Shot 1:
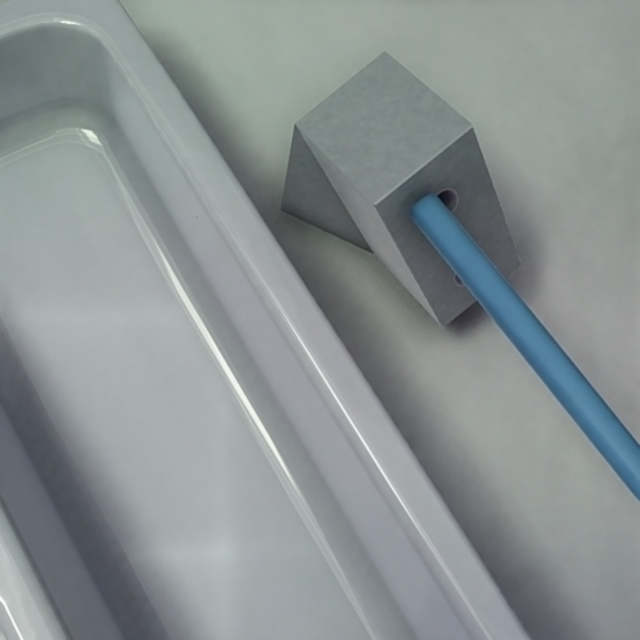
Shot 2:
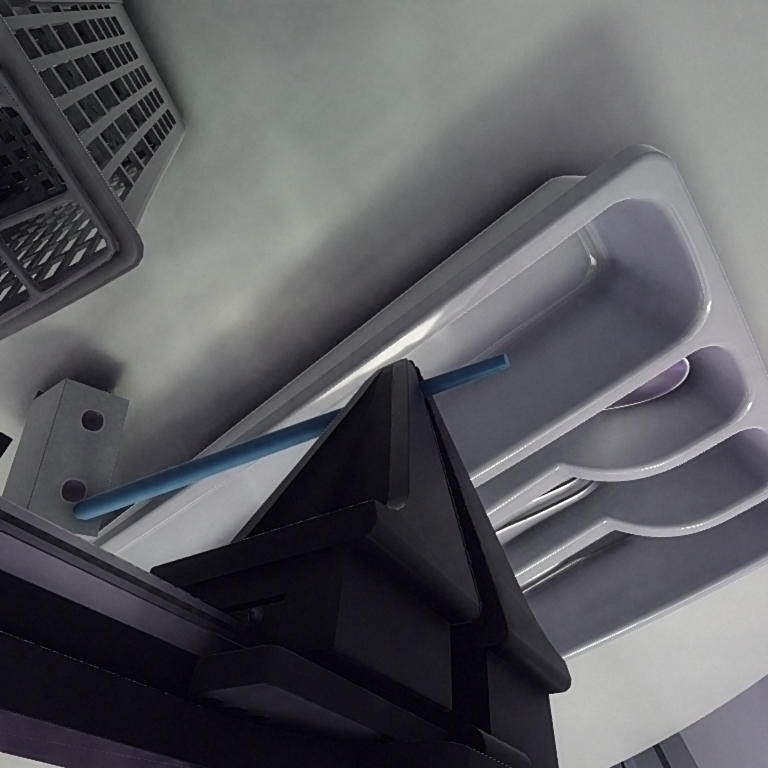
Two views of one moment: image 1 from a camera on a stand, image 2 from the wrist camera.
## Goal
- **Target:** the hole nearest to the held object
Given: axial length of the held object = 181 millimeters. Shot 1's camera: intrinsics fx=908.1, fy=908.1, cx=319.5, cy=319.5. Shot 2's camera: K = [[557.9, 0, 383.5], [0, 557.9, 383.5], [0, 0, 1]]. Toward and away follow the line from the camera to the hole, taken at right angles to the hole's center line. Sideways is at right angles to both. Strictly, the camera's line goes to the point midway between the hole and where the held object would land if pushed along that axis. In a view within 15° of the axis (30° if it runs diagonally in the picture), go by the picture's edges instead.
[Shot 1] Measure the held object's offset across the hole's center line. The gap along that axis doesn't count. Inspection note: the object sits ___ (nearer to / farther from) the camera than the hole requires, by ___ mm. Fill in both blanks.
Nearer to, 8.1 mm
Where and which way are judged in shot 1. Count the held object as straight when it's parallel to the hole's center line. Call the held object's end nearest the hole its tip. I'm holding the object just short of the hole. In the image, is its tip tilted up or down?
Up
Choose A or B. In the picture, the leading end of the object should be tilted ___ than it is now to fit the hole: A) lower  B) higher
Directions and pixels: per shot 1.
A
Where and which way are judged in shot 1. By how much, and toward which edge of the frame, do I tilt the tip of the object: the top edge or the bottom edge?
6° toward the bottom edge
